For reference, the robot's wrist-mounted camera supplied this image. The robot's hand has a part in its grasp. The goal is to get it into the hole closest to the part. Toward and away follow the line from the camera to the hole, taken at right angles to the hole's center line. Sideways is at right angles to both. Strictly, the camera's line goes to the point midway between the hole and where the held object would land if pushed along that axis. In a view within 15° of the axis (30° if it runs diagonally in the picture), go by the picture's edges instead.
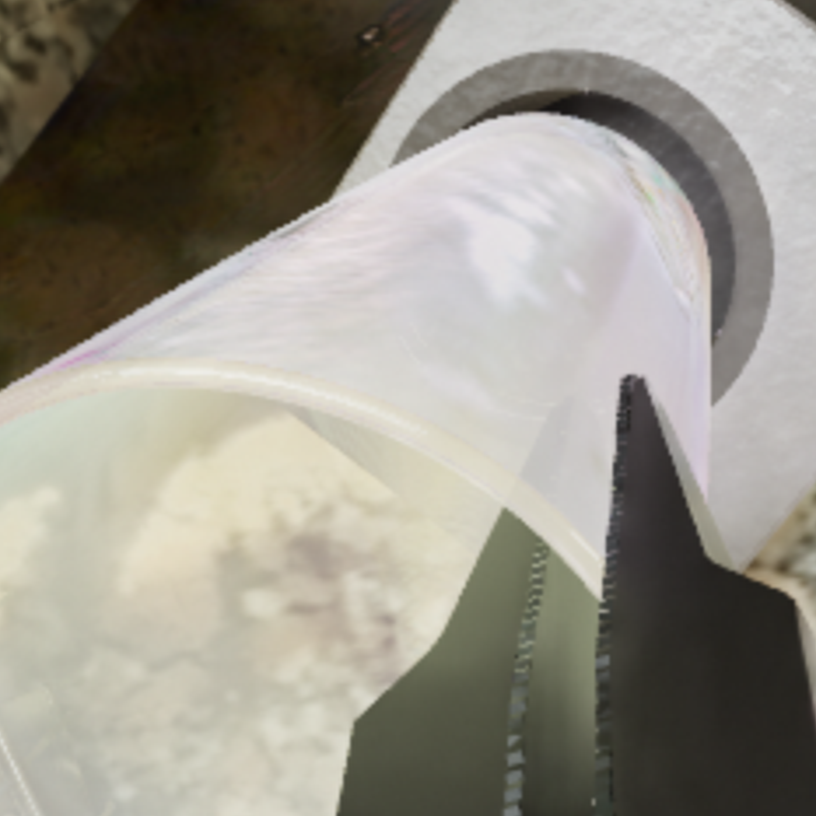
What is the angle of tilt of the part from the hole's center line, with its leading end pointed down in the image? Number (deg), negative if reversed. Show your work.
Leading end at (550, 268)
50 mm back along its center line: (470, 402)
If it were straight, that would be at (442, 328)
The difference has a component of 79.0 px down in the image
At about 7.76 px/mm, that's 79.0 / 7.76 = 10.2 mm
Its back end leans asin(10.2 / 50) = 12° that way, so its leading end points up in the image
Final answer: -12

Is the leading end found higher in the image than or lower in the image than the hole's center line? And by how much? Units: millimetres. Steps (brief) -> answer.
Leading end at (550, 268), hole at (567, 260)
Gap along the axis ≈ 12.3 mm
Pushed straight in, it lands at (569, 258)
Its miss has a component of 0.7 px up in the image
Scale that way ≈ 5.47 px/mm
Offset = 0.7 / 5.47 = 0.1 mm
Final answer: higher, 0.1 mm

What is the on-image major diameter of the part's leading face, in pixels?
318 px

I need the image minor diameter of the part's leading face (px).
289 px

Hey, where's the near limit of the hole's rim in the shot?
(713, 178)

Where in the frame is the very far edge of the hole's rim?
(431, 335)
